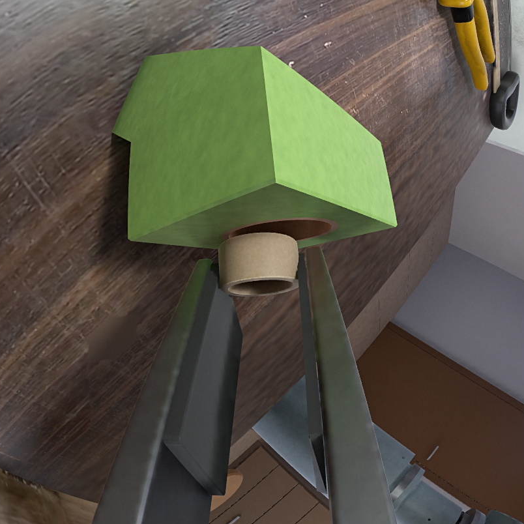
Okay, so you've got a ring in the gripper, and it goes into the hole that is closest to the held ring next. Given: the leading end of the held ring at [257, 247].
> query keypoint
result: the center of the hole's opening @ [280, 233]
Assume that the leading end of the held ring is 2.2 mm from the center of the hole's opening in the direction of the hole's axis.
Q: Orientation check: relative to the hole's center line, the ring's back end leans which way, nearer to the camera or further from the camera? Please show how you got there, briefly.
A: If it were straight, the ring would be seen about 80° from end-on
It's seen about 70° from end-on
Its back end leans 80 - 70 = 10° nearer to the camera, so its leading end points further from the camera
So: nearer
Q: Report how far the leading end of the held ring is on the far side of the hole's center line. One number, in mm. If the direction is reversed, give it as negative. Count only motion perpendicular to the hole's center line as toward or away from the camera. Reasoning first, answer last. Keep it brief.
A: Leading end at [257, 247], hole at [280, 233]
Gap along the axis ≈ 2.2 mm
Pushed straight in, it lands at [257, 238]
Its miss has a component of 3.1 px further from the camera
Scale that way ≈ 0.78 px/mm
Offset = 3.1 / 0.78 = 4.0 mm
So: 4.0
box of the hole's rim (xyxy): [228, 219, 331, 243]
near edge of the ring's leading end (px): [254, 232]
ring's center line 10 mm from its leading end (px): [260, 284]
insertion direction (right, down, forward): [-0.10, -0.98, 0.19]
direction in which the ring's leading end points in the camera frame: [-0.09, -0.93, 0.35]
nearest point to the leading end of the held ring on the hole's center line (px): [281, 242]
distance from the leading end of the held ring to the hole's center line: 7.2 mm
